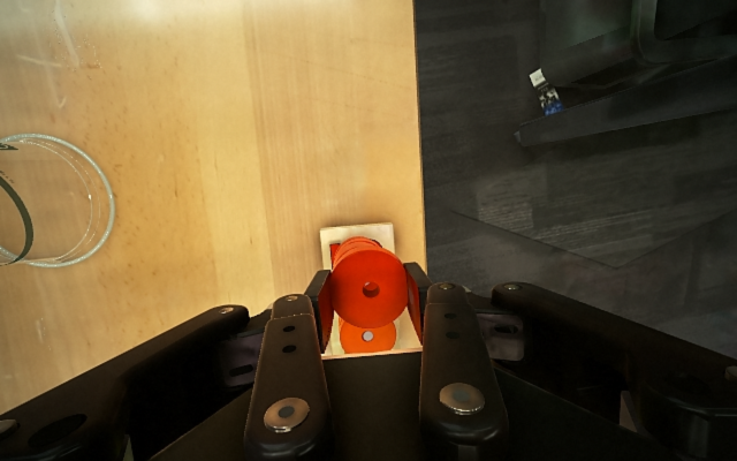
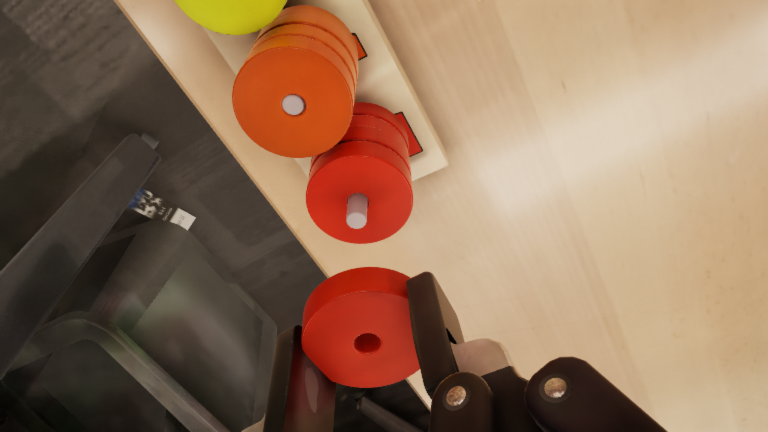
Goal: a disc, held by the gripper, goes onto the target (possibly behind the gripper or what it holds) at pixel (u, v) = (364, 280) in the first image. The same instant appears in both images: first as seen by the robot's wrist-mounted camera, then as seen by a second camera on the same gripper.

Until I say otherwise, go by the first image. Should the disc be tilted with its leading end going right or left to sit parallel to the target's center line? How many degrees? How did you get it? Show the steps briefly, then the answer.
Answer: Leading end at (369, 282)
10 mm back along its center line: (369, 290)
If it were straight, that would be at (371, 289)
The difference has a component of 1.8 px left
At about 2.24 px/mm, that's 1.8 / 2.24 = 0.8 mm
Its tail end leans asin(0.8 / 10) = 5° that way, so its leading end points right
Final answer: Left, 5°
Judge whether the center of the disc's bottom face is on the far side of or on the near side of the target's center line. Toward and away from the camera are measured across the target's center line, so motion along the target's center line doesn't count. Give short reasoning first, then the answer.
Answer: The first image: leading end at (369, 282), target at (364, 280)
The second image: leading end at (368, 316), target at (356, 221)
Let g be the gap along the axis, d the offset away from the first image's camera, and s the offset to the right in the first image
s ≈ 1.8 mm
In the first image it looks 1.7 mm out along the axis: 0.31 g + 0.95 d - 0.01 s = 1.7
In the second image it looks 27.2 mm out along the axis: 0.59 g - 0.59 d + 0.55 s = 27.2
Solving: g = 34.9 mm, d = -9.6 mm
Final answer: Near side
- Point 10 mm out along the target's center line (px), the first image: (366, 285)
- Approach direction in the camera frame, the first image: [-0.09, -0.14, 0.99]
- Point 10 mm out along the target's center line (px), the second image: (355, 239)
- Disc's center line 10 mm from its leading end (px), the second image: (369, 342)
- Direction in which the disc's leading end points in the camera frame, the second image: [-0.06, -0.54, 0.84]
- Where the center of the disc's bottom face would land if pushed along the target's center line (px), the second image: (370, 241)
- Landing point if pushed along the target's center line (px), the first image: (363, 264)
